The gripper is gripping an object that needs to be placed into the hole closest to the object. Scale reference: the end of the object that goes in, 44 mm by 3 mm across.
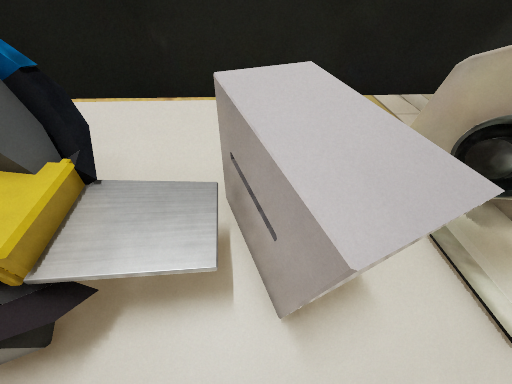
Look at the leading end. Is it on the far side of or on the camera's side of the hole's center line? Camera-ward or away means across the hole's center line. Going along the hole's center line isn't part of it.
Far side
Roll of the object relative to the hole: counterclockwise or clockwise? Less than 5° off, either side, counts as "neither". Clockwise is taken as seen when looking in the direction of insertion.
neither
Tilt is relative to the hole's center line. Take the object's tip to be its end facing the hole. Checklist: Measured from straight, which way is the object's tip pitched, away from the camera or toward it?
The tip is pitched 5° toward the camera.
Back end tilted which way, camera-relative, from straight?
Away from the camera.
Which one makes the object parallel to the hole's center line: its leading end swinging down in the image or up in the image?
Up
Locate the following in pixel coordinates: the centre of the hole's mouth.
[249, 190]
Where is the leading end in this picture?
[218, 218]
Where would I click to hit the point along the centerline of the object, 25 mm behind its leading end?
[155, 220]
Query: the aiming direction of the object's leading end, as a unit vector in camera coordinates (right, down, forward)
[0.98, 0.01, 0.20]
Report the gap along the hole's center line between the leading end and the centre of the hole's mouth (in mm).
14
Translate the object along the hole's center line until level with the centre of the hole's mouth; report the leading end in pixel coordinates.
[249, 208]
